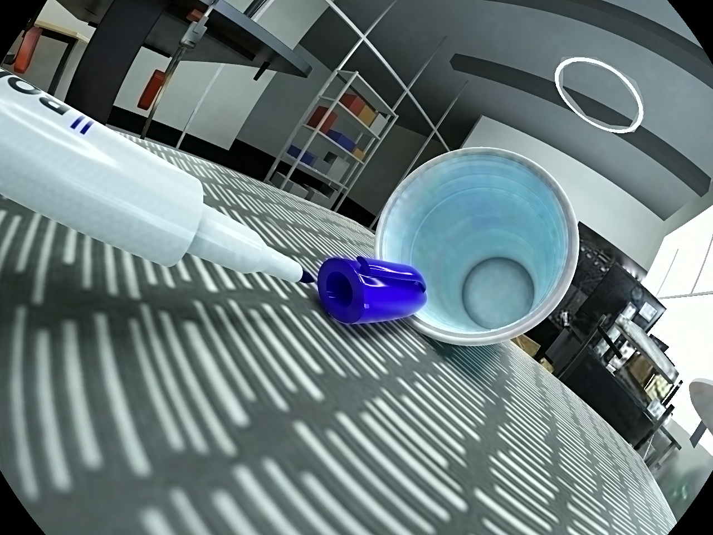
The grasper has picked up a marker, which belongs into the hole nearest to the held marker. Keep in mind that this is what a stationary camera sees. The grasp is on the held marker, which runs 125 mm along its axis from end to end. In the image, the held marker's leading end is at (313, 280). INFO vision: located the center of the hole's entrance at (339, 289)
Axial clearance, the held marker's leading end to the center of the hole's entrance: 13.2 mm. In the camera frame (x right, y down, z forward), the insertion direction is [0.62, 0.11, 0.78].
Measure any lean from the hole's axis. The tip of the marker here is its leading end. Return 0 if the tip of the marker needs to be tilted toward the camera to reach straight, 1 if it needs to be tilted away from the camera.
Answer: 0
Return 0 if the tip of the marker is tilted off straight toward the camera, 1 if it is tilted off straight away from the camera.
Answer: 1
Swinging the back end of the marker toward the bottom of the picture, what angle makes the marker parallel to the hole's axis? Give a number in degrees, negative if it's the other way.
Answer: 11
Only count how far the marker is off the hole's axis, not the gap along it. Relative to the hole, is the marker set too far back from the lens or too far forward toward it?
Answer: Too far forward toward the lens, 3.0 mm.
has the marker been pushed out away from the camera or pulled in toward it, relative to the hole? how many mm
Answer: pulled in toward the camera, 3.0 mm
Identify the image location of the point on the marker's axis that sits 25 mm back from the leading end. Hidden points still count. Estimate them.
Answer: (236, 246)
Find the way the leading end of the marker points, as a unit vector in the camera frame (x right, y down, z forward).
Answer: [0.48, 0.29, 0.83]
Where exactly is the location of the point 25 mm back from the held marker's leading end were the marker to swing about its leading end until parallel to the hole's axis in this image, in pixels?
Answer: (223, 270)
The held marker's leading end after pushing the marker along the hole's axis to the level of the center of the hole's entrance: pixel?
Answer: (347, 284)
